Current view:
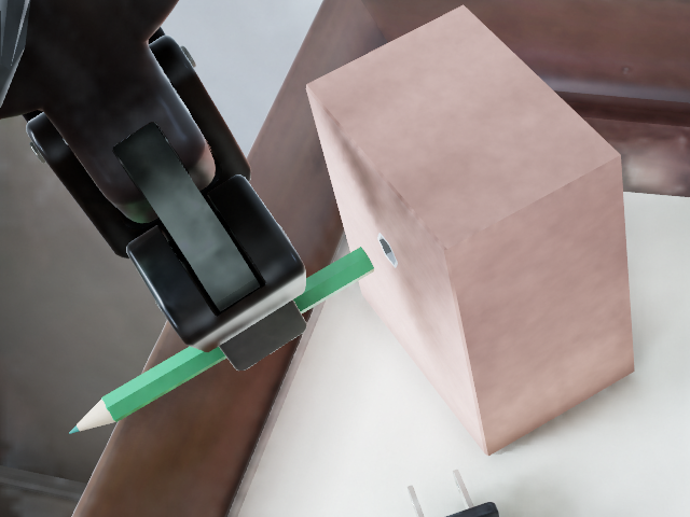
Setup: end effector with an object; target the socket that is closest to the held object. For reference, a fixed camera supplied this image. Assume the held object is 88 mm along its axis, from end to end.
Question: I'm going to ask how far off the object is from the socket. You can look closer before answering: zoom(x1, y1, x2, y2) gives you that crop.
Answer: zoom(290, 190, 440, 340)
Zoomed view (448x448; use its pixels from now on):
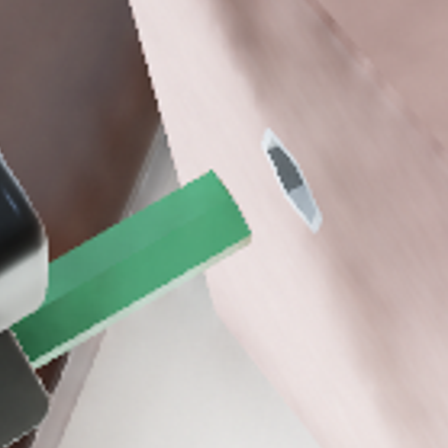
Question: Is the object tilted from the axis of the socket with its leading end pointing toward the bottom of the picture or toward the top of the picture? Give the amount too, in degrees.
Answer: Up, 2°
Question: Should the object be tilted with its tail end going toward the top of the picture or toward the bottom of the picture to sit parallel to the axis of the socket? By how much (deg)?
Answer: Up, 2°
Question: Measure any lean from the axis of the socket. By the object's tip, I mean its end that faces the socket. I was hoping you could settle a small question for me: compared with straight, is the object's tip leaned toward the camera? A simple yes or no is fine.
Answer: Yes
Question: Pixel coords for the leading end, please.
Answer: (233, 205)
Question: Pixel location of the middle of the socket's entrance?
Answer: (291, 180)
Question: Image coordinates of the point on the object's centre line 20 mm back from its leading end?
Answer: (34, 320)
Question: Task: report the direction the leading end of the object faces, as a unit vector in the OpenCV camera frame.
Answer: [0.86, -0.50, 0.11]
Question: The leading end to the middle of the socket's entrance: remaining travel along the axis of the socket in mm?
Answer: 6.0 mm
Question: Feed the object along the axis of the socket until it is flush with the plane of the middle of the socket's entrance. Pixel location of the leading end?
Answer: (293, 173)
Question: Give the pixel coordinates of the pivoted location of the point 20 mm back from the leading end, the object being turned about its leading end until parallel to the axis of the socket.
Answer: (33, 312)
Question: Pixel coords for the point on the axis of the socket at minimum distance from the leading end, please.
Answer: (232, 212)
